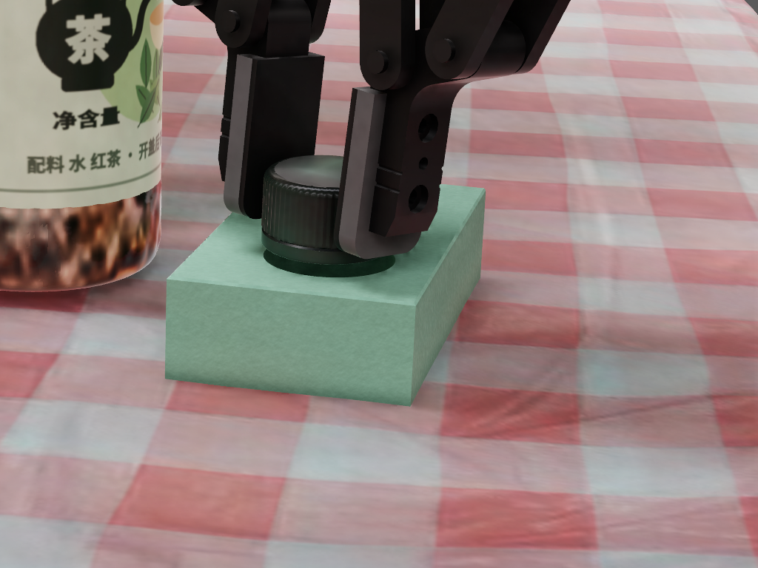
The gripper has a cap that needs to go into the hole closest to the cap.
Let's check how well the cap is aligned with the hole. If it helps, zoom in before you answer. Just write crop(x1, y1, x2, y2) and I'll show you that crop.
crop(230, 100, 460, 330)
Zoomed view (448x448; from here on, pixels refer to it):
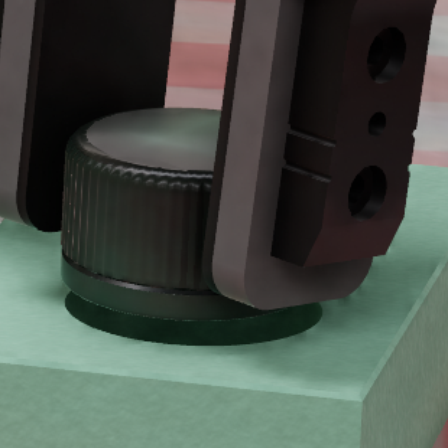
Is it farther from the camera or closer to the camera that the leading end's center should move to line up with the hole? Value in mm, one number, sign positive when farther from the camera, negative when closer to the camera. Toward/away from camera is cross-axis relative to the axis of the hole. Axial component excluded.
1.4
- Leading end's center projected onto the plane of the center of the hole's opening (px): [185, 309]
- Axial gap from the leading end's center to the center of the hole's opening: 3.6 mm
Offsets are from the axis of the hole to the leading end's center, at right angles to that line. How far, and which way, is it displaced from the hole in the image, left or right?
1.0 mm left
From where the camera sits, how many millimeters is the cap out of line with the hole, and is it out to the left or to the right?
1.0 mm, to the left
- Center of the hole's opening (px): [193, 306]
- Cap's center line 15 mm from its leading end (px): [192, 159]
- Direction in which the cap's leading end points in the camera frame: [-0.05, 0.94, 0.33]
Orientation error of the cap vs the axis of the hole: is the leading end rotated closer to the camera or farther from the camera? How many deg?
Farther, 1°
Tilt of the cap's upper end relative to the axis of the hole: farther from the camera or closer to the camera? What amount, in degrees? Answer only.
Closer, 1°
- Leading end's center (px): [186, 280]
